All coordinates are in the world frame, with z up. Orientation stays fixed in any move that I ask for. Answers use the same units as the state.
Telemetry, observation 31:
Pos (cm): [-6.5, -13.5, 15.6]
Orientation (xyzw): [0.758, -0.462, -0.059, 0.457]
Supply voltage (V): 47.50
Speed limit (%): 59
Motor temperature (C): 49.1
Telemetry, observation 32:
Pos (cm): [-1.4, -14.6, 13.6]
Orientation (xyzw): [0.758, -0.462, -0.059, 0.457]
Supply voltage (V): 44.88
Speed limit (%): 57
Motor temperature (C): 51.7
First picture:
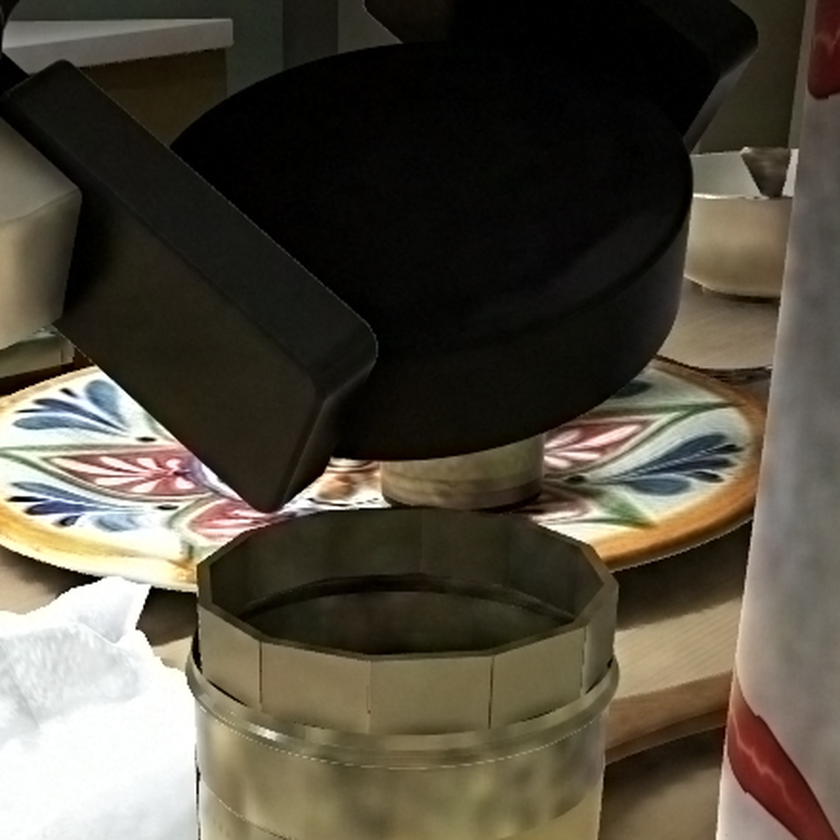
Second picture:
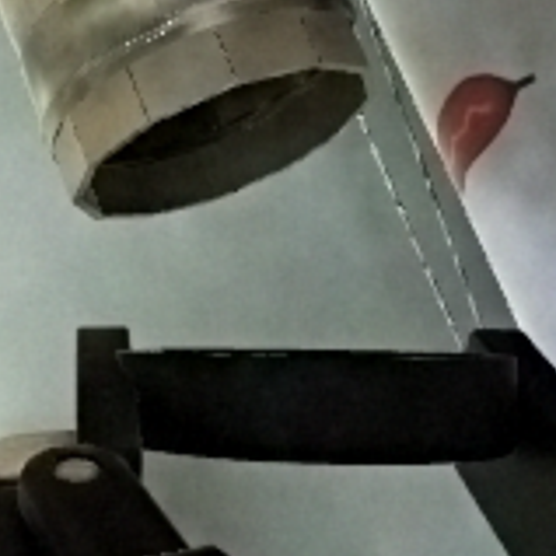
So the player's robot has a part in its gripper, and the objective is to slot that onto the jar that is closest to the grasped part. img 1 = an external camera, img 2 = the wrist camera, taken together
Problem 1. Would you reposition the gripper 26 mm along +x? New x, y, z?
[1.2, -14.6, 13.6]
